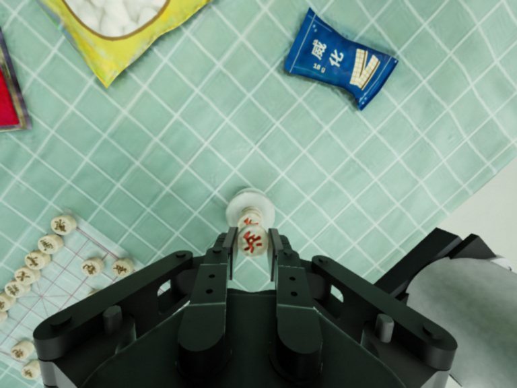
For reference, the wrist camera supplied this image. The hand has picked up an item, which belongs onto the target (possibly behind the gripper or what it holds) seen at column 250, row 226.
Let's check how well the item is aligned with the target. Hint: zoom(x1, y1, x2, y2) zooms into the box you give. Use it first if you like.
zoom(190, 180, 290, 280)
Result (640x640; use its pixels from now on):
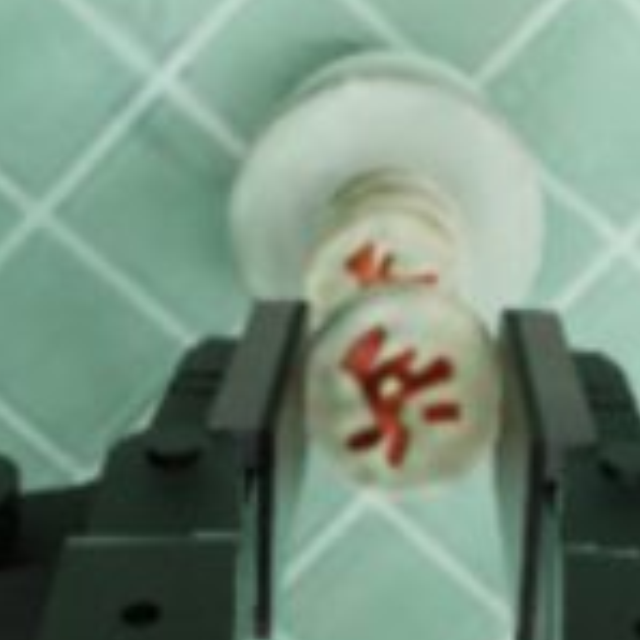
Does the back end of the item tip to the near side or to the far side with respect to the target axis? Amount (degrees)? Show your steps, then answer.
If it were straight, the item would be seen about 24° from end-on
It's seen about 16° from end-on
Its back end leans 24 - 16 = 8° to the near side, so its leading end points to the far side
So: near side, 8°
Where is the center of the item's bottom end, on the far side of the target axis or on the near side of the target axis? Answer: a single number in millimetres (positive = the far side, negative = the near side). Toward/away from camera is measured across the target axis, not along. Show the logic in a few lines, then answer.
Leading end at x=402, y=376, target at x=385, y=296
Gap along the axis ≈ 30.0 mm
Pushed straight on, it lands at x=403, y=294
Its miss has a component of 3.1 px to the near side
Scale that way ≈ 6.34 px/mm
Offset = 3.1 / 6.34 = 0.5 mm
So: -0.5
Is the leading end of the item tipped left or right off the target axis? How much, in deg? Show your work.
Leading end at x=402, y=376
10 mm back along its center line: x=402, y=399
If it were straight, that would be at x=402, y=411
The difference has a component of 0.4 px left
At about 8.42 px/mm, that's 0.4 / 8.42 = 0.0 mm
Its back end leans asin(0.0 / 10) = 0° that way
So: 0°
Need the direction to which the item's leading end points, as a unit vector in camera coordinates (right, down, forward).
[-0.03, -0.05, 1.00]
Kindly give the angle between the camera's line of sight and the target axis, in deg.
20°
